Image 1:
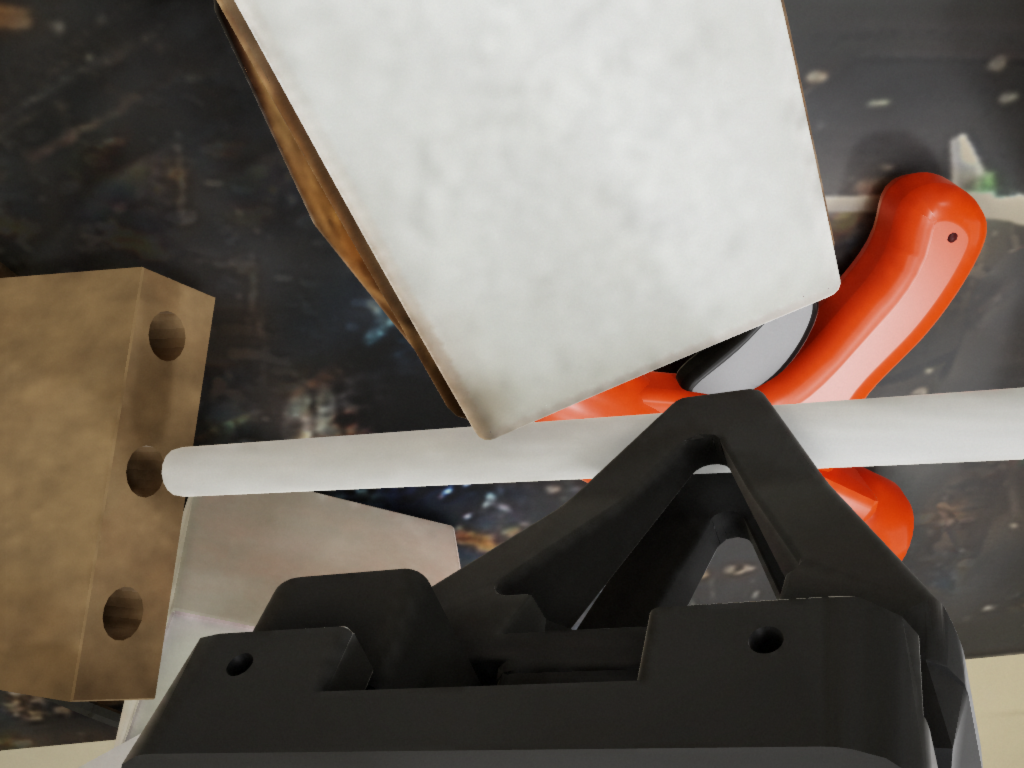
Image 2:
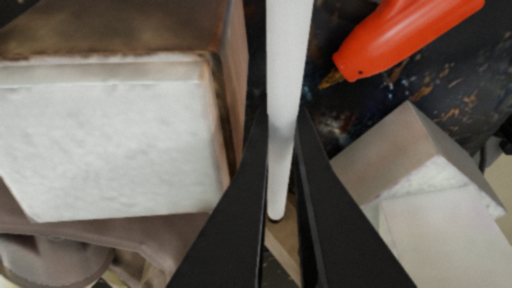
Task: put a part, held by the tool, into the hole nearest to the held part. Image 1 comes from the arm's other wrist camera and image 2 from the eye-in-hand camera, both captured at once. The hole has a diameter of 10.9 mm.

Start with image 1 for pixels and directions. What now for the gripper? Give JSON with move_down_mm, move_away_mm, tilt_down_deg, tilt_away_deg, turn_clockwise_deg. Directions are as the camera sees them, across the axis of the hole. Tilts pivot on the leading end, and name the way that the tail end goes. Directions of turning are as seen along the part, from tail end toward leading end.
{"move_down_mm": 0.1, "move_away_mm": 0.2, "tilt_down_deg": 4, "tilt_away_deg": 0, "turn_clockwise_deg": 0}
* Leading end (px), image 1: (178, 472)
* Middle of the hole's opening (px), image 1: (145, 471)
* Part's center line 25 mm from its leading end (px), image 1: (273, 466)
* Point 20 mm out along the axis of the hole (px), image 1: (217, 473)
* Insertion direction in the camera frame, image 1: [-0.89, 0.01, 0.46]
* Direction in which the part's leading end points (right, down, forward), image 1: [-0.89, 0.08, 0.45]
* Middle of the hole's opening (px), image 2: (275, 215)
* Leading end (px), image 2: (275, 212)
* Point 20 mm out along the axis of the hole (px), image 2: (277, 208)
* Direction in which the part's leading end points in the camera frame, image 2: [0.03, 0.42, 0.91]
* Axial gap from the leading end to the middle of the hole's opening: 9.5 mm
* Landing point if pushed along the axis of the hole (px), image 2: (274, 215)
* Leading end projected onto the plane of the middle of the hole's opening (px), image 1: (145, 471)
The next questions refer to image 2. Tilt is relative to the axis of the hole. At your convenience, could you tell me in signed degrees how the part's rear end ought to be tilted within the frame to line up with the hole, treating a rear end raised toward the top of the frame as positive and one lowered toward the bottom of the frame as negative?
-2.8°
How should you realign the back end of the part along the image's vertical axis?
Tilt it down
